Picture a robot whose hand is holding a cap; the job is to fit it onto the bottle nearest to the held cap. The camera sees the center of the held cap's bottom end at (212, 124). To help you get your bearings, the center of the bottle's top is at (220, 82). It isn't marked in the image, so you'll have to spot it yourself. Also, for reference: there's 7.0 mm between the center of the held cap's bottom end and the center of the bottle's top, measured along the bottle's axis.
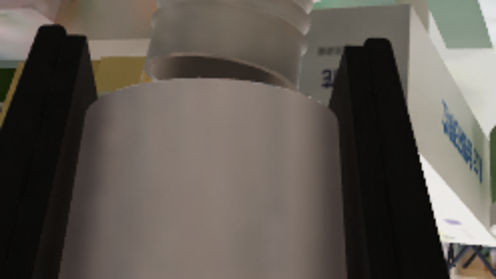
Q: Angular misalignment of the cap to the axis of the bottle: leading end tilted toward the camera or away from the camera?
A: Away
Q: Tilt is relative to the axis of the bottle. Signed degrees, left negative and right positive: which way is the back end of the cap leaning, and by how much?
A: +7°
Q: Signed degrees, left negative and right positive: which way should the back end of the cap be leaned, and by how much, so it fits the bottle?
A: -7°
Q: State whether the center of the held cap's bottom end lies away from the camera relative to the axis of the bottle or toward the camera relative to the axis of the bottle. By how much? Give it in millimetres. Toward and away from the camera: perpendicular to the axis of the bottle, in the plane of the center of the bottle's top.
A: 0 mm
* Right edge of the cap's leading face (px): (335, 130)
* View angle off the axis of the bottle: 72°
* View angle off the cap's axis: 72°
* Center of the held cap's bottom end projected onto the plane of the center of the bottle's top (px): (220, 83)
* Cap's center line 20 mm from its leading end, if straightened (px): (187, 262)
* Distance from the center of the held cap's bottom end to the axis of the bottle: 0 mm
